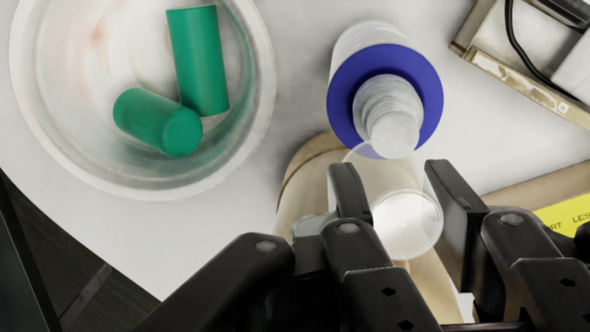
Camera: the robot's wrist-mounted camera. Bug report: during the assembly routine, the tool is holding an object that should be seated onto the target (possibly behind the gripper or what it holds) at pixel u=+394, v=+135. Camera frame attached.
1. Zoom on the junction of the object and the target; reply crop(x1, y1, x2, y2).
crop(260, 50, 460, 250)
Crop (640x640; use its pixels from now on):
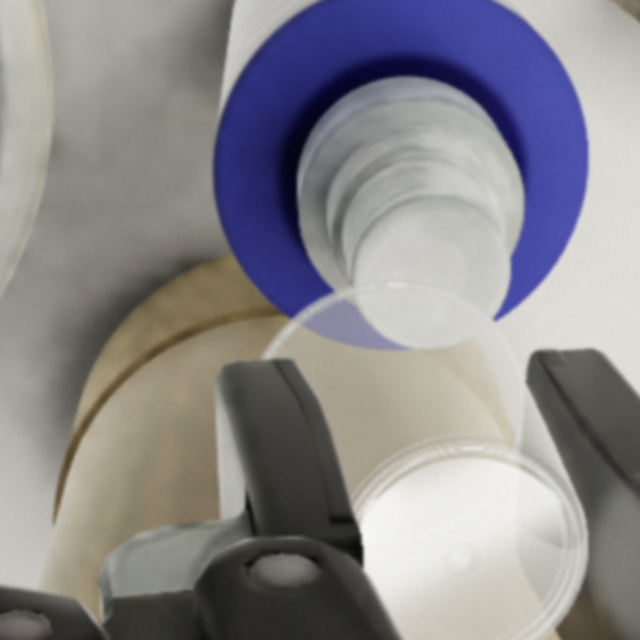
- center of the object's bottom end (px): (385, 414)
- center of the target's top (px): (430, 274)
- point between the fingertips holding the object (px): (409, 452)
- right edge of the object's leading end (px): (523, 377)
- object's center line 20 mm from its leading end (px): (428, 495)
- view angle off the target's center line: 16°
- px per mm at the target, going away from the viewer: 8.8
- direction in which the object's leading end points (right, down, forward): [-0.05, -0.33, 0.94]
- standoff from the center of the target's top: 27 mm
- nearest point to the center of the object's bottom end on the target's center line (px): (453, 350)
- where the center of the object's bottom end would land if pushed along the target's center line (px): (371, 331)
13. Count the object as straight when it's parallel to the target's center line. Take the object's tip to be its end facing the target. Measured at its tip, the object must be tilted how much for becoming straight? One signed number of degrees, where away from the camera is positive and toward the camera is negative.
+3°
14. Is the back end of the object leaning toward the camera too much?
No
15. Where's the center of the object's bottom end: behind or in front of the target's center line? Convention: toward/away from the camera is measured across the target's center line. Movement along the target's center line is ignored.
behind
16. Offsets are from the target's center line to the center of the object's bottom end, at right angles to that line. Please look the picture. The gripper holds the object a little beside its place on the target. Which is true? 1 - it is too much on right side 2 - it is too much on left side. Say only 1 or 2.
2
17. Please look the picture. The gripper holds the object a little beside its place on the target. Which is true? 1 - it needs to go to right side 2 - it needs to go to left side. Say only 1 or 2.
1
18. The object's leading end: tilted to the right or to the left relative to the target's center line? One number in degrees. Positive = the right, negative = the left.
-7
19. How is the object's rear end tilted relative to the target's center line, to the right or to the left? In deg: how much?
right, 7°
